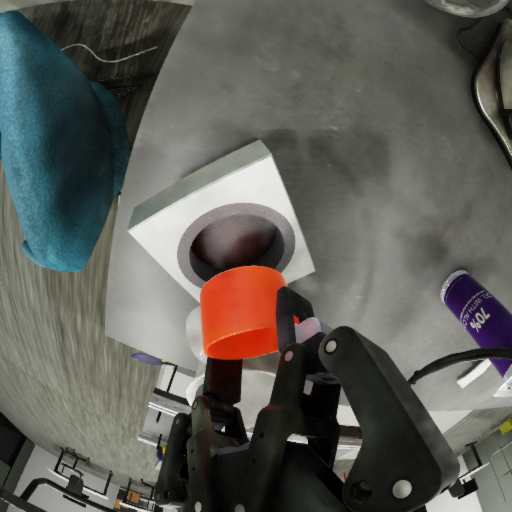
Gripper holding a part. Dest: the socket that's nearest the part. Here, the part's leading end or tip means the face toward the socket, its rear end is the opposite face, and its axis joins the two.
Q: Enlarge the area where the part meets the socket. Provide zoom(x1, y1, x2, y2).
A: zoom(140, 170, 340, 370)
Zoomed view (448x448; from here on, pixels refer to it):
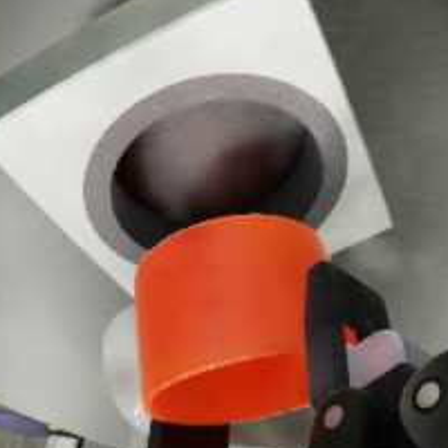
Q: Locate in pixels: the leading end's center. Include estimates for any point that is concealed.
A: (229, 265)
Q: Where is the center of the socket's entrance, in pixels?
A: (219, 190)
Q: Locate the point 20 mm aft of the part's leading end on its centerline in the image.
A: (244, 335)
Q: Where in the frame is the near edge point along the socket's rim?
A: (199, 102)
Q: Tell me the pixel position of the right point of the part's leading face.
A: (321, 245)
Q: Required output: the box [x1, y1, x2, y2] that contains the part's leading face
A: [135, 210, 321, 308]
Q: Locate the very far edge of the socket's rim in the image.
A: (235, 258)
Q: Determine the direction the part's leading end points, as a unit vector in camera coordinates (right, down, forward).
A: [-0.20, -0.79, 0.58]
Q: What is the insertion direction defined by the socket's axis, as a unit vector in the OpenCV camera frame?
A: [-0.22, -0.67, 0.71]
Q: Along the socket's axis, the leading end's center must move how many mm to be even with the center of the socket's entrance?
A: 12.7 mm
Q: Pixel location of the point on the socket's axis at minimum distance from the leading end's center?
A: (228, 225)
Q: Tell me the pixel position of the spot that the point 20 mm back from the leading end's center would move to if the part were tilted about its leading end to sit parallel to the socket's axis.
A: (245, 328)
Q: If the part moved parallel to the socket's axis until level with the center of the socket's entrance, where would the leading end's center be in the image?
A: (221, 231)
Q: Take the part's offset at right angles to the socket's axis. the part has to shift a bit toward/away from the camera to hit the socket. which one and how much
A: toward, 15.1 mm
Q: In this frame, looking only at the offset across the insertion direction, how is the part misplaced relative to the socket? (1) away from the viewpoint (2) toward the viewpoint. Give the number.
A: 1
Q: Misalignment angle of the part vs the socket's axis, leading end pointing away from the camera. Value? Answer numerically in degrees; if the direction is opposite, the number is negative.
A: -10
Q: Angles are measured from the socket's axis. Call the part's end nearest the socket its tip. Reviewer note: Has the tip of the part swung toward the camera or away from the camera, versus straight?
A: The tip has swung 10° toward the camera.
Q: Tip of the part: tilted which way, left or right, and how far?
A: 2° to the right
